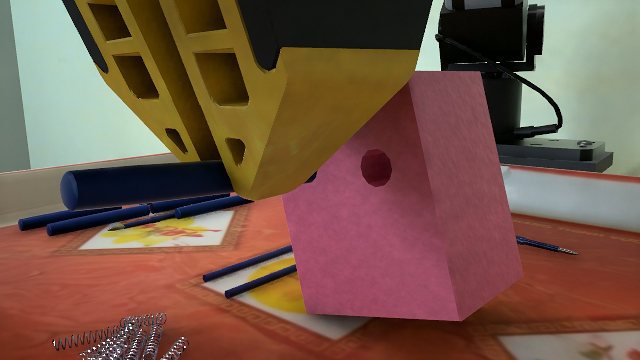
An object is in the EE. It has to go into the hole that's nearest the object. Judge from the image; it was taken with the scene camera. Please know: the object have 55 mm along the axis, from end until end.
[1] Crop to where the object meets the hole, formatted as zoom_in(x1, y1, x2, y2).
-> zoom_in(260, 60, 430, 230)
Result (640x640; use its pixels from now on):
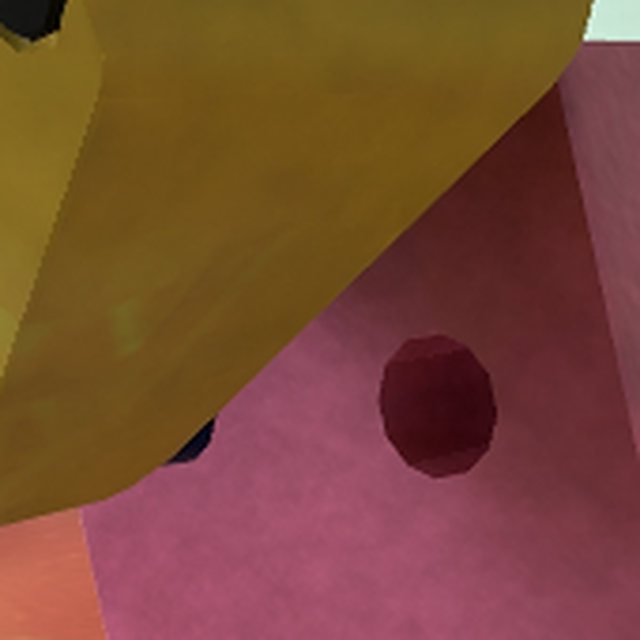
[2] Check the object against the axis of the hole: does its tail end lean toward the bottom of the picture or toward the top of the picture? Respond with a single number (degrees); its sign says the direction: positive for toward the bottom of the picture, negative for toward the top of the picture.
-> -3.7
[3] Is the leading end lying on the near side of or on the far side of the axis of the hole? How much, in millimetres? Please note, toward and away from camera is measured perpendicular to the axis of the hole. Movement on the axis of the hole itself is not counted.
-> 1 mm to the far side
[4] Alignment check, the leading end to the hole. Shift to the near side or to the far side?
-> near side
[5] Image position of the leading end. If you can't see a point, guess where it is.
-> [181, 409]
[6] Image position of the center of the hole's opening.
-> [436, 406]
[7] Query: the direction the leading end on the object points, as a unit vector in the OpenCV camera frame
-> [0.68, -0.08, 0.73]
